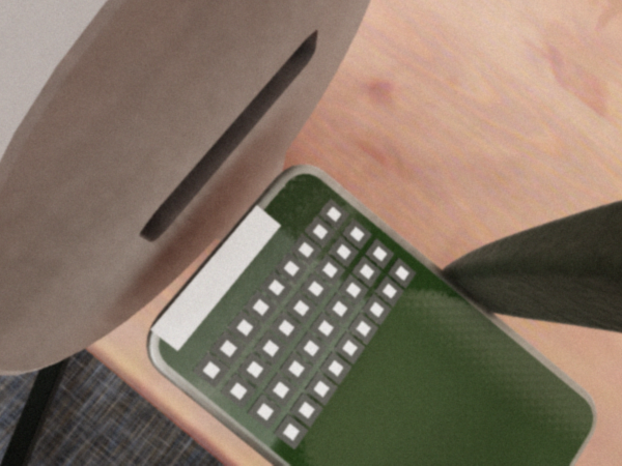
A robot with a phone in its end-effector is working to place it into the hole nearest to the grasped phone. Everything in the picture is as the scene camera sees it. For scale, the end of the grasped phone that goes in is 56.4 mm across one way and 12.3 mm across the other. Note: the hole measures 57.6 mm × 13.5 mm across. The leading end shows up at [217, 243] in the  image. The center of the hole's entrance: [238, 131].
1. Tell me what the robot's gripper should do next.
Swing the phone's back end 3 deg up in the image and 13 deg closer to the camera, pivoting on its leading end. Shift the phone 22.3 mm up in the image and 9.7 mm closer to the camera. Then push it straight in.
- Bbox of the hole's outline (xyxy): [139, 33, 317, 240]
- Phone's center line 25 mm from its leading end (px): [302, 309]
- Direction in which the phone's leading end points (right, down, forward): [-0.75, -0.64, -0.15]
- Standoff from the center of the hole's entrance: 9.3 mm
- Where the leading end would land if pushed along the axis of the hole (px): [184, 219]
